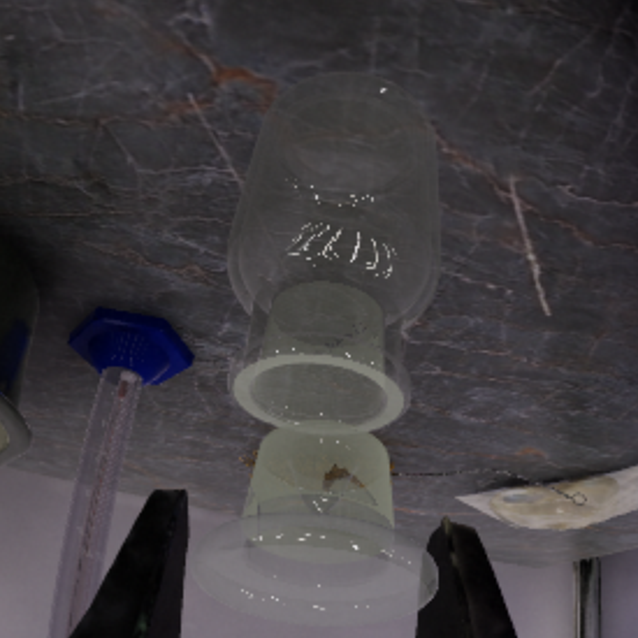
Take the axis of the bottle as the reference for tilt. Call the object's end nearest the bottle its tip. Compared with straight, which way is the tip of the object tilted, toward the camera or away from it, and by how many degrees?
Away from the camera, 12.2°

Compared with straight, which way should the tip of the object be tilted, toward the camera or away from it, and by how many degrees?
Toward the camera, 12.2°

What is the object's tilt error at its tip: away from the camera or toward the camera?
The tip is off by 12.2° away from the camera.

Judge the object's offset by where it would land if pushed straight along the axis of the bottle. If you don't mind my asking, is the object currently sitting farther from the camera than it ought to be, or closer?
closer

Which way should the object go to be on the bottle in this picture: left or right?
left

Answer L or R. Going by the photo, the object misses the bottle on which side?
R

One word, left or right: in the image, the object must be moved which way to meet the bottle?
left
